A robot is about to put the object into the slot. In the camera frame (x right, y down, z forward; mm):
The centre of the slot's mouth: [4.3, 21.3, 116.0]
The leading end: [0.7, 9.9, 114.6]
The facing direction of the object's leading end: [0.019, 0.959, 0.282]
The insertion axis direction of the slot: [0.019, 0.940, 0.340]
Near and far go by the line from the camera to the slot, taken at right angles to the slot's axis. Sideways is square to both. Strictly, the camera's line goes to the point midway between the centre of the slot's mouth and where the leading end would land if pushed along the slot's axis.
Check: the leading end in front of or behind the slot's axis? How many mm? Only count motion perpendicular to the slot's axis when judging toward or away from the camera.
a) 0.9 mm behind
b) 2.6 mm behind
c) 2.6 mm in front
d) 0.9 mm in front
b
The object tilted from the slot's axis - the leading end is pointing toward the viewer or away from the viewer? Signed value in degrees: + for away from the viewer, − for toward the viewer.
-3
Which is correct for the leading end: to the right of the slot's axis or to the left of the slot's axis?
Left
